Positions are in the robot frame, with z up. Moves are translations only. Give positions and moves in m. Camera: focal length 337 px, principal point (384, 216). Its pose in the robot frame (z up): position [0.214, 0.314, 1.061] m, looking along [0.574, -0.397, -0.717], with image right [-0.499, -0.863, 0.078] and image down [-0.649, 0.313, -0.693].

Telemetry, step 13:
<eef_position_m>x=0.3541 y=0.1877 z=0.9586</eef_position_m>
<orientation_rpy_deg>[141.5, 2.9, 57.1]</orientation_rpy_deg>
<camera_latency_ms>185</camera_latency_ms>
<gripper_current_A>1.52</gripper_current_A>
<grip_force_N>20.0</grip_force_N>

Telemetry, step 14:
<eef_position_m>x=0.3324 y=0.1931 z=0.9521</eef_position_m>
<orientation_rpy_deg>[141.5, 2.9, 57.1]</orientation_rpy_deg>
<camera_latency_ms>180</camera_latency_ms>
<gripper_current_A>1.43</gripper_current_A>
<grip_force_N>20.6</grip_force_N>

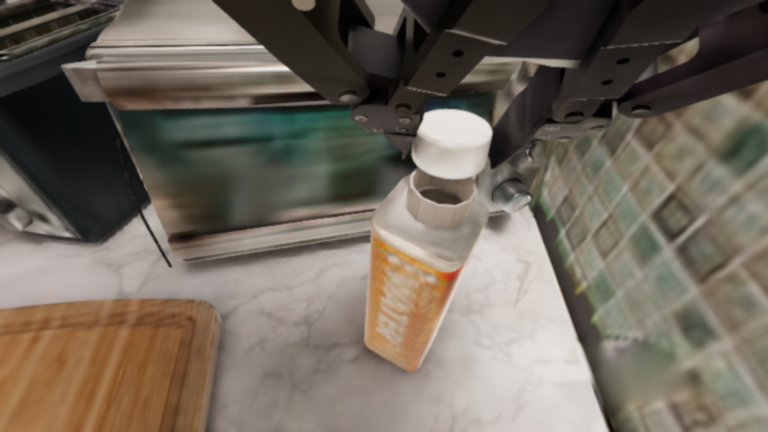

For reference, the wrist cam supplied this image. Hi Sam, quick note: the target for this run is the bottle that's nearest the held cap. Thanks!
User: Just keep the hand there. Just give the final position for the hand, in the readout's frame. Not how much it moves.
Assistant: x=0.3324 y=0.1931 z=0.9521
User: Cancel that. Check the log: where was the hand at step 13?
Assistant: x=0.3541 y=0.1877 z=0.9586
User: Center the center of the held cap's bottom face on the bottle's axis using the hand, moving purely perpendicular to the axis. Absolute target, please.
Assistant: x=0.3195 y=0.2053 z=0.9521
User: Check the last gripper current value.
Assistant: 1.43 A
